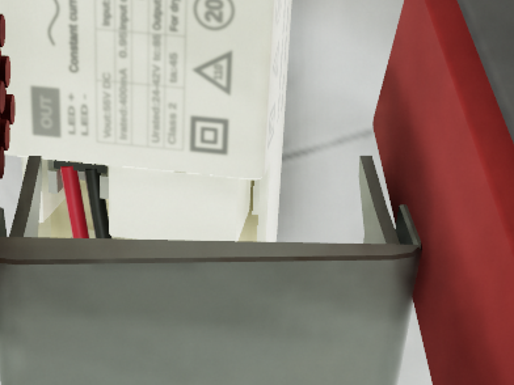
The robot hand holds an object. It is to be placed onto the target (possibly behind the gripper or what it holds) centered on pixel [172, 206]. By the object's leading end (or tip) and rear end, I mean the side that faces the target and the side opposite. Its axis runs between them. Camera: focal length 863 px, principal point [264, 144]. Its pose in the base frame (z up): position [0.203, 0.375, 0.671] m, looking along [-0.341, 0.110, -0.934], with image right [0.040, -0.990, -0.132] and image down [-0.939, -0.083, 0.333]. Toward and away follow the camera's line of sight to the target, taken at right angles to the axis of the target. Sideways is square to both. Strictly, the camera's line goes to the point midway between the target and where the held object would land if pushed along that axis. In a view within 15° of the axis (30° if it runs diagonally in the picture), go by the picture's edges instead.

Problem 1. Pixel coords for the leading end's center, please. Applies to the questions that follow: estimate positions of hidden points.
[202, 238]
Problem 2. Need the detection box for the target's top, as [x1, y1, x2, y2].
[107, 160, 239, 250]
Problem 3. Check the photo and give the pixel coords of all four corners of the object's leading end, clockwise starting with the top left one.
[28, 155], [371, 155], [350, 309], [45, 315]
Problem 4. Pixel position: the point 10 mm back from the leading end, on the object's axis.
[204, 299]
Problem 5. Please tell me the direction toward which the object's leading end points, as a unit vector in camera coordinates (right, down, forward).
[-0.08, -0.53, 0.85]
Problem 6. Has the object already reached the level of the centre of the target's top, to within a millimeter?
No
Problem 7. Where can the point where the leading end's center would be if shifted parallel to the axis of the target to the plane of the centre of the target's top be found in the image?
[245, 143]
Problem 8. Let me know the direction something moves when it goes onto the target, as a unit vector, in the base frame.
[0.00, 0.00, -1.00]
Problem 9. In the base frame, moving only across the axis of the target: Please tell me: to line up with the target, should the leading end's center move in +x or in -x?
-x
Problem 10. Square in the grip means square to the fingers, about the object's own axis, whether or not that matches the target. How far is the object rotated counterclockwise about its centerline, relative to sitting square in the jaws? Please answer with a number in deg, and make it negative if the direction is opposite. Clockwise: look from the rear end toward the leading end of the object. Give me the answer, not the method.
2
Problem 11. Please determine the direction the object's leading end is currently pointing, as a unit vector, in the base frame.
[0.20, 0.22, -0.95]
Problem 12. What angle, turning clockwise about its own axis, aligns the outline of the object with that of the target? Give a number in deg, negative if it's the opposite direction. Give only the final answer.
-1
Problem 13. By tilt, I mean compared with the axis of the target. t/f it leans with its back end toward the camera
false
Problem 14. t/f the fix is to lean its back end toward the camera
true
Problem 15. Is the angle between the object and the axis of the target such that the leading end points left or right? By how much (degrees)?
17 degrees left
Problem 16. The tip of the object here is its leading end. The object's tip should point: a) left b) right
b
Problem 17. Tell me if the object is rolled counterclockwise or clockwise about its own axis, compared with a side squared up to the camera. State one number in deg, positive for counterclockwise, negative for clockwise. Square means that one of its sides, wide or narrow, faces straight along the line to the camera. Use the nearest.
-3
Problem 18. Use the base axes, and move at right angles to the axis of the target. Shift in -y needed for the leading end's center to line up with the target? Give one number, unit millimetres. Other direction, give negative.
-11
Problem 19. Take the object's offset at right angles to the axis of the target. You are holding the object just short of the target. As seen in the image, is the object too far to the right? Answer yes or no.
Yes
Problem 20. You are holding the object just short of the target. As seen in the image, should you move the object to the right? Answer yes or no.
No
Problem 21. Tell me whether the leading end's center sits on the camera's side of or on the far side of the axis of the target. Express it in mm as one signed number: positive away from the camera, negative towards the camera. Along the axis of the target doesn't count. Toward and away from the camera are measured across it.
-14
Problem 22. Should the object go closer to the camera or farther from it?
Farther
